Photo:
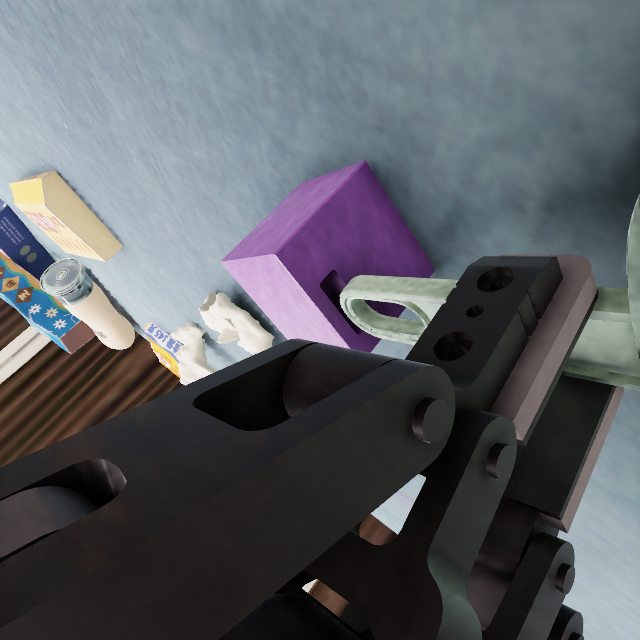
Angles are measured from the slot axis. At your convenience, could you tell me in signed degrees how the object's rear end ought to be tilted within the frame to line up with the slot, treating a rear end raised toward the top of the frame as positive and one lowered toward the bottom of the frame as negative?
+4.2°

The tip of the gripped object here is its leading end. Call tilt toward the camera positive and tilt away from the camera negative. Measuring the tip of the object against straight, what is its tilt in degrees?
+7.8°
